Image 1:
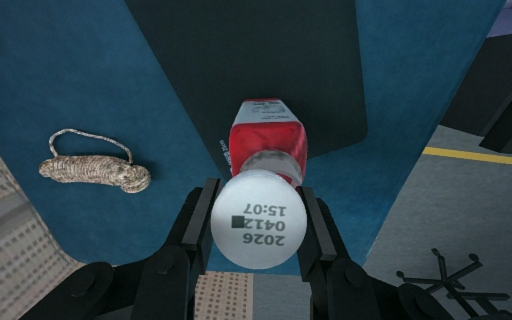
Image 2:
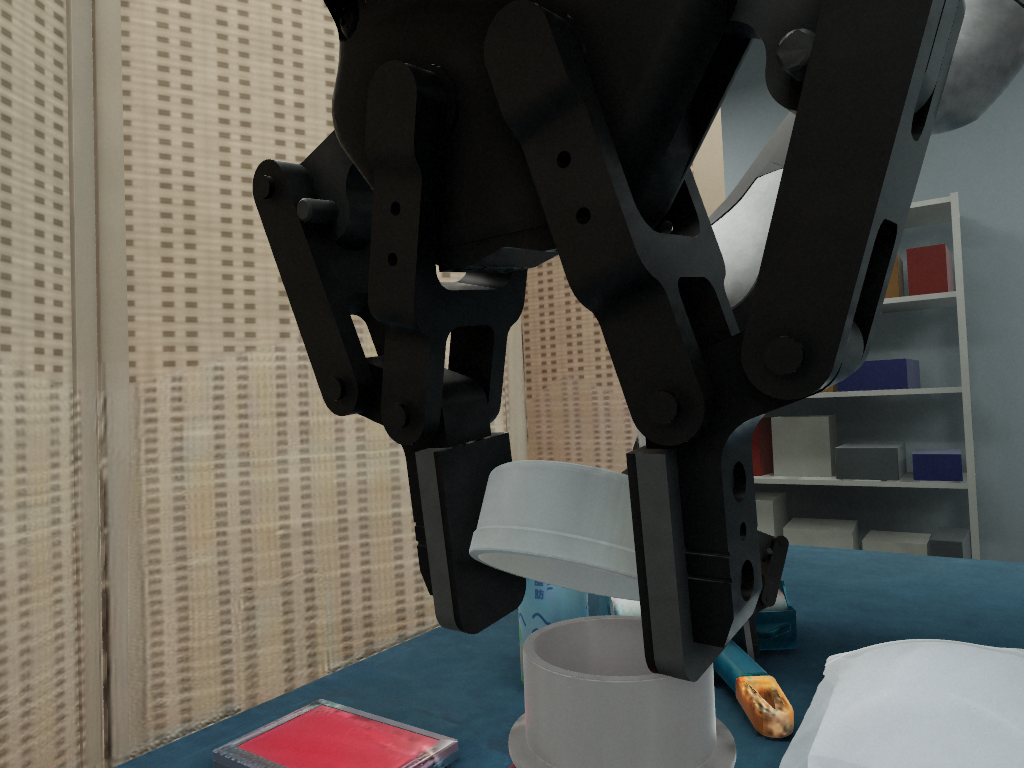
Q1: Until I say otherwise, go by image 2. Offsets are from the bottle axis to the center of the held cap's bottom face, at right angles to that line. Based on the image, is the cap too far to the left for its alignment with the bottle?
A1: Yes

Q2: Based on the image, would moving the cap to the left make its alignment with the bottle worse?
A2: Yes

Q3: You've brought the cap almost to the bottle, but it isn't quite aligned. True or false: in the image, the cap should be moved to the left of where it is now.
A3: False

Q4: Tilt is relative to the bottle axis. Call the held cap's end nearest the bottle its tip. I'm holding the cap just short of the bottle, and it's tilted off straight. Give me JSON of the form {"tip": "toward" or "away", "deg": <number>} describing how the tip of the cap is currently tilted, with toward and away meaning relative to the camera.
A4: {"tip": "toward", "deg": 21}

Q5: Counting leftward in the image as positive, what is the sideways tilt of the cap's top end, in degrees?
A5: -13°

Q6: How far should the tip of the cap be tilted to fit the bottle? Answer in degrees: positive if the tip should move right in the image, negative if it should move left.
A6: +13°

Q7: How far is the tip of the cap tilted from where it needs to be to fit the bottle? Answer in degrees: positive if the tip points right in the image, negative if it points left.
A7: -13°

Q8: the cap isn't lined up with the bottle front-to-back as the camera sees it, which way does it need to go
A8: forward, toward the camera

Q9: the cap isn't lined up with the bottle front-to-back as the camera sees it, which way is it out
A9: back, away from the camera

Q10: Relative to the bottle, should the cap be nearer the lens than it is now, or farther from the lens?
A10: Nearer
